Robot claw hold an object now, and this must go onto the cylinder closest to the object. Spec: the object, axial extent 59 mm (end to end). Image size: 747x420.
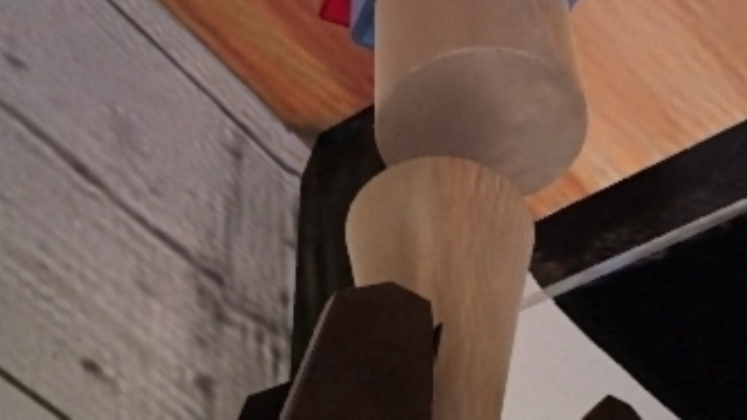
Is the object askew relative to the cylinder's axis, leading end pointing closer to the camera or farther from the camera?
Farther
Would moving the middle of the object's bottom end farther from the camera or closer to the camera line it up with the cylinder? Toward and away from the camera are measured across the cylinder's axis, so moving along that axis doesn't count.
Closer
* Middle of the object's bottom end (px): [439, 231]
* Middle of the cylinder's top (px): [480, 132]
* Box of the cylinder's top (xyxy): [373, 48, 589, 208]
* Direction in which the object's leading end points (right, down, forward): [0.09, -0.53, 0.85]
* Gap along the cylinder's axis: 16.1 mm
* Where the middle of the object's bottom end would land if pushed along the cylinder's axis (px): [435, 149]
